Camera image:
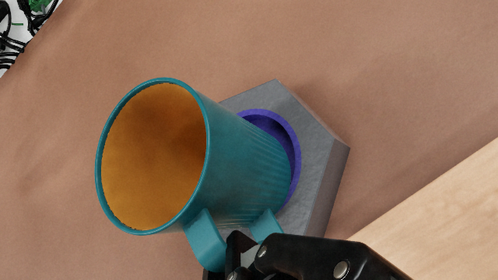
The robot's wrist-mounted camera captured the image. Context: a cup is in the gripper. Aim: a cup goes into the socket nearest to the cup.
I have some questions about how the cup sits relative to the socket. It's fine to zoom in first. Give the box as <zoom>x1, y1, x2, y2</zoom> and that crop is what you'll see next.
<zoom>80, 60, 300, 280</zoom>
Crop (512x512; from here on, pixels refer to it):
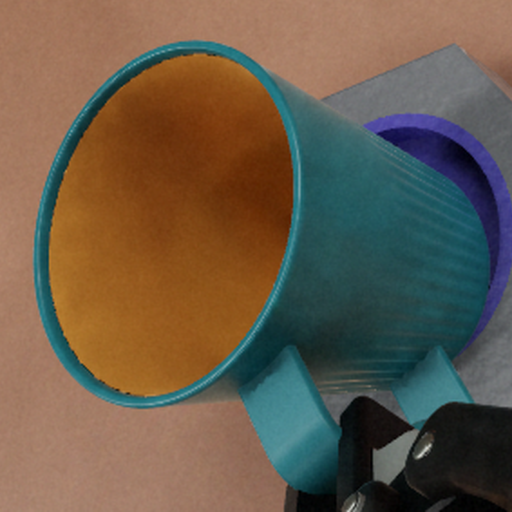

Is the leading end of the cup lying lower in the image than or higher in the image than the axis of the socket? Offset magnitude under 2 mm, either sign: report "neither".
Lower

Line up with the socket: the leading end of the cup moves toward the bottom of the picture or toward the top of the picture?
Up

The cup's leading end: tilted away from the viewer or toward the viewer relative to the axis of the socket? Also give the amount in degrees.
0 degrees

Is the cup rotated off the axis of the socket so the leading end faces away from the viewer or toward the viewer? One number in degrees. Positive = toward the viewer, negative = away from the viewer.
0

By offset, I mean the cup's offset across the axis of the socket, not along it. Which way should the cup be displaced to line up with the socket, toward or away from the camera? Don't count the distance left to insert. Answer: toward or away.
away

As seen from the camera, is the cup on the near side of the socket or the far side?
near
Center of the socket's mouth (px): [390, 243]
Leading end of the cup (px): [391, 275]
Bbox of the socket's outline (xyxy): [295, 127, 500, 366]
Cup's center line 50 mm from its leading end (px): [289, 250]
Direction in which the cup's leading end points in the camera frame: [0.53, 0.21, 0.82]

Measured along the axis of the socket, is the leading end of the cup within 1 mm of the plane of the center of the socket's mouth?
Yes
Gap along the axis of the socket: 0.2 mm
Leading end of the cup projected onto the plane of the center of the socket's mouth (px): [391, 275]
